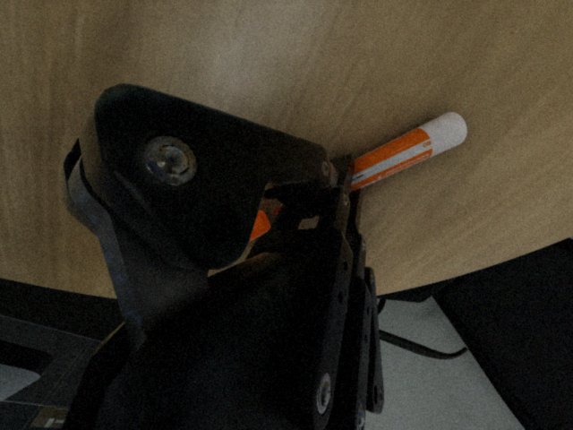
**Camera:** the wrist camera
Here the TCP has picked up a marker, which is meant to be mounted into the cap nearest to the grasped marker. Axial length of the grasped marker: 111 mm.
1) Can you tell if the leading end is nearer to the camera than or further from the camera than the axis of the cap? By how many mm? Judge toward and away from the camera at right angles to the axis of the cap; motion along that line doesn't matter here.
Unclear from this view: probably between 9.0 mm nearer and 1.0 mm further. A closer look or another angle would help.
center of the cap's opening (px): (265, 219)
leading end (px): (274, 212)
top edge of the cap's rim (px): (261, 211)
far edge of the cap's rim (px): (267, 218)
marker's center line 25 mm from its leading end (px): (309, 196)
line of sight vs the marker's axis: 76°

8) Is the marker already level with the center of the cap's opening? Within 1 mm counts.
no
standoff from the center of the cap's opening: 8.7 mm
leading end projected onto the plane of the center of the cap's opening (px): (263, 218)
